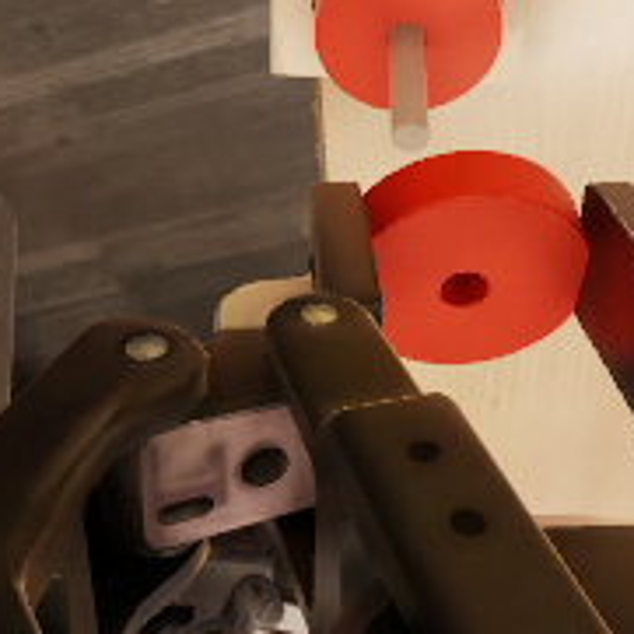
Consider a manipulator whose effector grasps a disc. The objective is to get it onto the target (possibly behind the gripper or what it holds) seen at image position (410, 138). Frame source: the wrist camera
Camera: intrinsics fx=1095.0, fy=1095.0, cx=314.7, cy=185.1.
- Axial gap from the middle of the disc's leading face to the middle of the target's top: 26.7 mm
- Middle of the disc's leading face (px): (458, 239)
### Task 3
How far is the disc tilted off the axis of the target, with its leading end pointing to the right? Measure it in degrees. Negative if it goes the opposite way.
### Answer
-5
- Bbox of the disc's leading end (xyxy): [339, 148, 577, 317]
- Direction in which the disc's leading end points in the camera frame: [-0.06, -0.67, 0.74]
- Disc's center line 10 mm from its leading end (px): (468, 286)
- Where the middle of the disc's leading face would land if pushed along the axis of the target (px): (447, 131)
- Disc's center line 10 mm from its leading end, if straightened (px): (462, 285)
